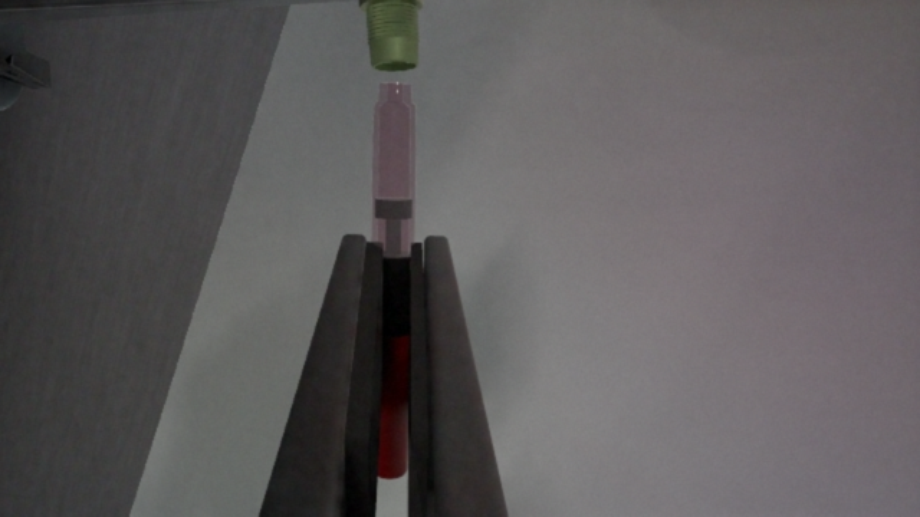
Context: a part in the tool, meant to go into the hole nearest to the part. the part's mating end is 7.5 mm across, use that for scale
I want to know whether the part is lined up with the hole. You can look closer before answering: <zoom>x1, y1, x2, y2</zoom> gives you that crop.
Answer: <zoom>250, 0, 520, 270</zoom>
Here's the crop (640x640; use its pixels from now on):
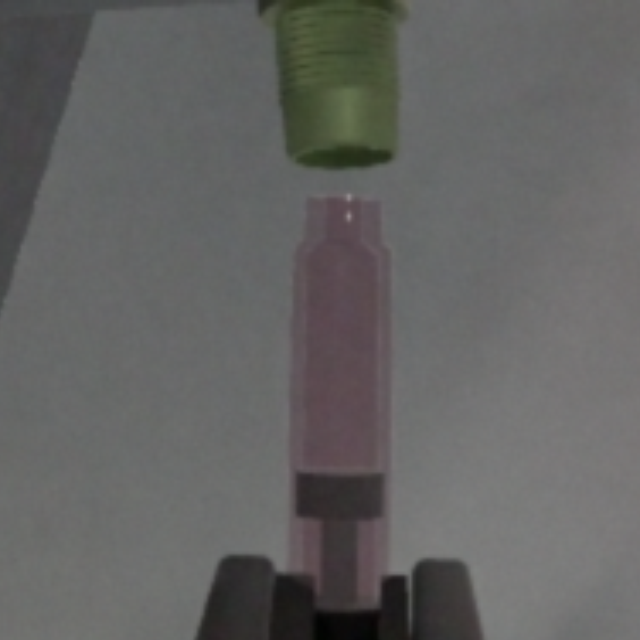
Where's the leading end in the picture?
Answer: (344, 197)
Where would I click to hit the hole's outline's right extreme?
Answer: (393, 156)
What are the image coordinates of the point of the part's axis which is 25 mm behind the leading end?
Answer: (339, 541)
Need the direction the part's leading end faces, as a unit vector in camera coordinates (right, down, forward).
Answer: [0.03, -0.98, -0.17]
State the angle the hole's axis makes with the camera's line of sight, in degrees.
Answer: 77.8°
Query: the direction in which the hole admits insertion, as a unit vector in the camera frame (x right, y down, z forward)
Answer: [-0.06, -1.00, -0.04]
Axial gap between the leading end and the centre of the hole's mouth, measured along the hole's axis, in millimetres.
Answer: 3 mm
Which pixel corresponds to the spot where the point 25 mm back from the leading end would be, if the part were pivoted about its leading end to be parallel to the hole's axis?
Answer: (364, 544)
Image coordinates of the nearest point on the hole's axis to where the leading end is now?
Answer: (346, 205)
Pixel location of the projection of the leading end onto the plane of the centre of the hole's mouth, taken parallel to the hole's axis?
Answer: (341, 149)
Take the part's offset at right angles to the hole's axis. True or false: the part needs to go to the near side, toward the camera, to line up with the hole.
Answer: False
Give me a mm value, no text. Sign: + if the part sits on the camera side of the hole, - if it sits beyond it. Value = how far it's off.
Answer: 3
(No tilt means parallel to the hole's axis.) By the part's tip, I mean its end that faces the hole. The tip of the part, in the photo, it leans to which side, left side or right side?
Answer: right
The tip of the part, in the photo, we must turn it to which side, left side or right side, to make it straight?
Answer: left
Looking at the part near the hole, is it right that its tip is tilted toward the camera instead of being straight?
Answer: Yes
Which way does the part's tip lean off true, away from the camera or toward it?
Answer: Toward
